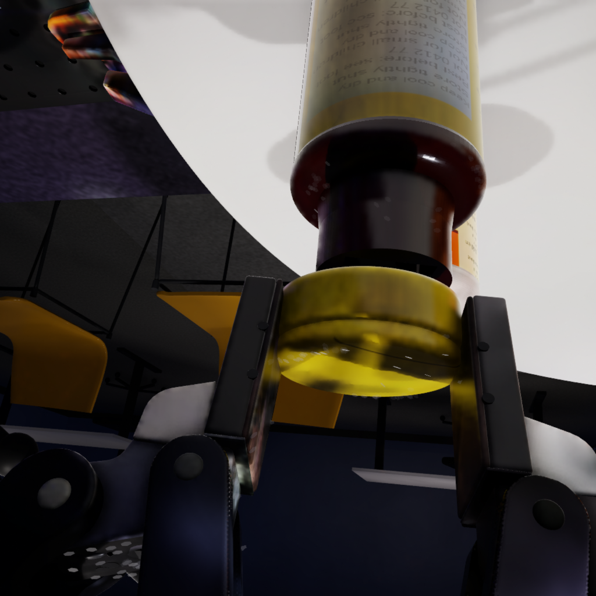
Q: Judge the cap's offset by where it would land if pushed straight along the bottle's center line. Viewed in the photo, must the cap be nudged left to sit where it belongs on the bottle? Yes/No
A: No
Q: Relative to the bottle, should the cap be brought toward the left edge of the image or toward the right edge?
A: It should be brought toward the right edge.
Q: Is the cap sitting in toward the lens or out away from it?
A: in
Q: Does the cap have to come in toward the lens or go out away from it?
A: out
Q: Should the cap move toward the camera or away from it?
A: away
